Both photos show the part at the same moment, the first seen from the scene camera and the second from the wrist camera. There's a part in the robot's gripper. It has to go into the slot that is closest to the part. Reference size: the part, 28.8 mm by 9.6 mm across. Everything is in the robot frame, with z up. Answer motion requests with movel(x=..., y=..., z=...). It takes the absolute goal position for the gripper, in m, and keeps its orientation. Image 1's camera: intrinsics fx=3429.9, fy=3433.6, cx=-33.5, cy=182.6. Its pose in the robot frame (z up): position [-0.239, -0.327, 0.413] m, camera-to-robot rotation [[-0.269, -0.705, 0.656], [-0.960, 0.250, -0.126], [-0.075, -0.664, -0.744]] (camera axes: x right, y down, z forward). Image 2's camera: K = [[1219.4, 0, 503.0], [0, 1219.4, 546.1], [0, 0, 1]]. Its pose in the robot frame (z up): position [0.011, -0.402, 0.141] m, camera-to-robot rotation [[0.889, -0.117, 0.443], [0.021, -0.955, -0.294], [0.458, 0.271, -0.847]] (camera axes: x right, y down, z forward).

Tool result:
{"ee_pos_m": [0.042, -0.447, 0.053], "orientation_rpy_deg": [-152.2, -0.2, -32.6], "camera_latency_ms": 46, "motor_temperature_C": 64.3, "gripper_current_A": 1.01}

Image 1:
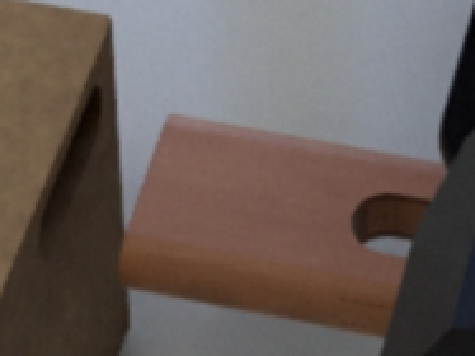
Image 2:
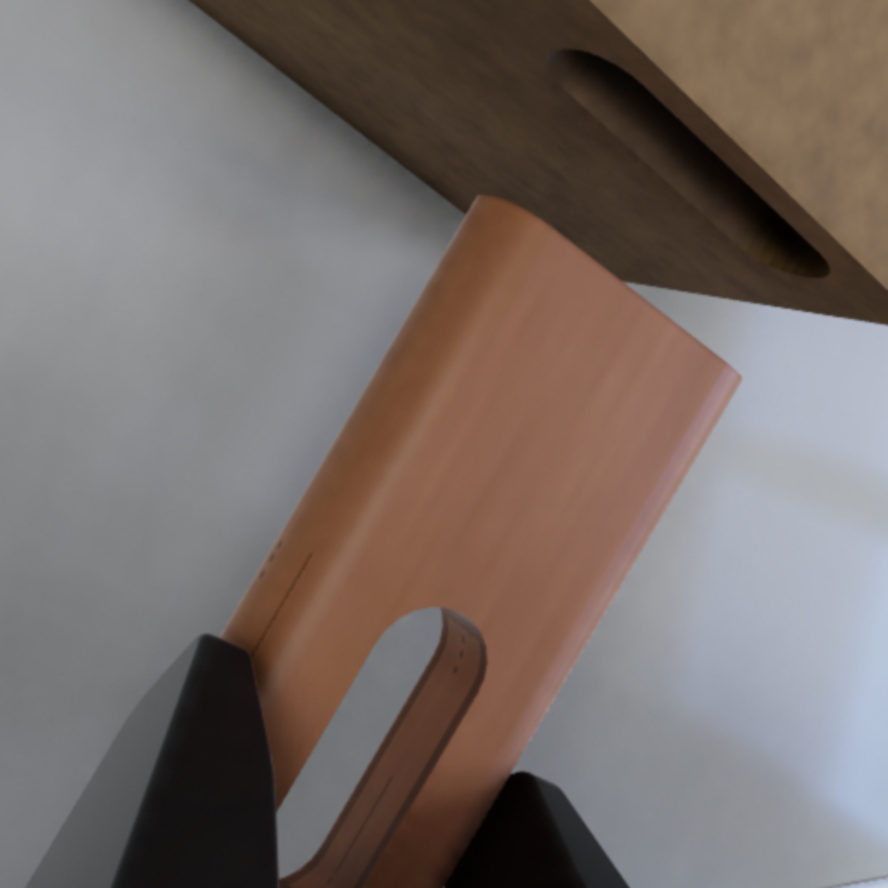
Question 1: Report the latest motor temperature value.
64.3 C
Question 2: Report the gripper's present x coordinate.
0.042
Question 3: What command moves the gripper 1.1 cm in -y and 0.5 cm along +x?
movel(x=0.047, y=-0.458, z=0.053)
